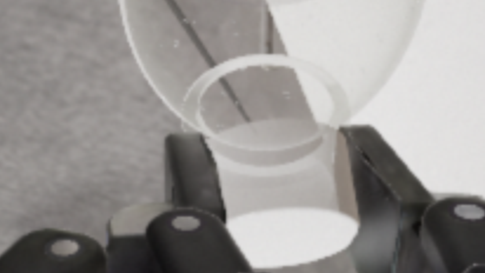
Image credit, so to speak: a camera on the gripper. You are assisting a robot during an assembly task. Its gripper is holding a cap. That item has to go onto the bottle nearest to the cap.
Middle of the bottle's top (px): (264, 123)
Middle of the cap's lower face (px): (268, 156)
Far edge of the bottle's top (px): (263, 178)
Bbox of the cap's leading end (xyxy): [192, 118, 347, 188]
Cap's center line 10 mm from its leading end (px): (274, 203)
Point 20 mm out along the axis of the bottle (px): (262, 200)
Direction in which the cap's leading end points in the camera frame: [-0.02, -0.91, 0.40]
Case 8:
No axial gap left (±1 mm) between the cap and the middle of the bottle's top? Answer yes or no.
No
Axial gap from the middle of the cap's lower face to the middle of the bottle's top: 9 mm
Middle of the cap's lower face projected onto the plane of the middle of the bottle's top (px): (268, 123)
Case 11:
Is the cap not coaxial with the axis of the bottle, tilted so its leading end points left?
Yes
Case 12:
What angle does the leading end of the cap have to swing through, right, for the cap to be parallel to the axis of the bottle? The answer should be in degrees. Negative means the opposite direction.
7
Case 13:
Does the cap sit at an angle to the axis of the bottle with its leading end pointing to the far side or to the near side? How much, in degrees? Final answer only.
Near side, 16°
